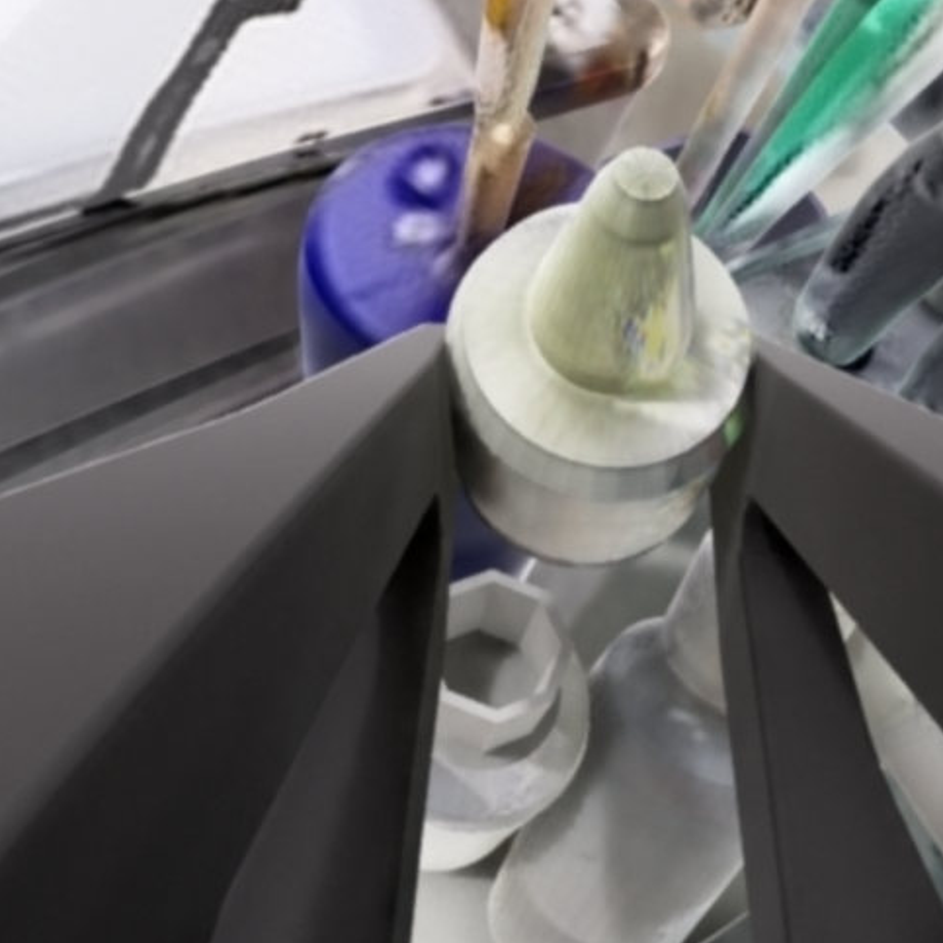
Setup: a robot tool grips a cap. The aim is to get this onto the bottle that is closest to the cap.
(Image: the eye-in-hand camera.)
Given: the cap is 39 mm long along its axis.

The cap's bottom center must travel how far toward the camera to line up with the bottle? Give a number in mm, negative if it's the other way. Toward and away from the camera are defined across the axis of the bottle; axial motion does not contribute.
9
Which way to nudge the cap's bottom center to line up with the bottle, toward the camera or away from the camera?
toward
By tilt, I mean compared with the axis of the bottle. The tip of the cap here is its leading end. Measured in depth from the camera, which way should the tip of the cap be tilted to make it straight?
Toward the camera
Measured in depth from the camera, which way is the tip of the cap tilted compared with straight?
Away from the camera
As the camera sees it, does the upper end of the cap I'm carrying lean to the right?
No
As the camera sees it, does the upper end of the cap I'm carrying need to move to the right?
Yes
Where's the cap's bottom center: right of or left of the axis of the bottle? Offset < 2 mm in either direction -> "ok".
ok
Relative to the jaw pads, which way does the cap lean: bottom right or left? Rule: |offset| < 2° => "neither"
neither
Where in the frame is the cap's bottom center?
[578, 444]
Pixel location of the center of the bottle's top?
[494, 644]
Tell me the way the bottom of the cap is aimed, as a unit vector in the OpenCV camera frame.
[-0.09, 0.44, 0.89]
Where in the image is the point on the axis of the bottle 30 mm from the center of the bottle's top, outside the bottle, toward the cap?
[534, 543]
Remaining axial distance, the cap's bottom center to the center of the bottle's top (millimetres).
33 mm
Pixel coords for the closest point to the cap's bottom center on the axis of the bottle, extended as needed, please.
[539, 529]
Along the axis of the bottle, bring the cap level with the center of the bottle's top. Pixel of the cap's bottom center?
[524, 578]
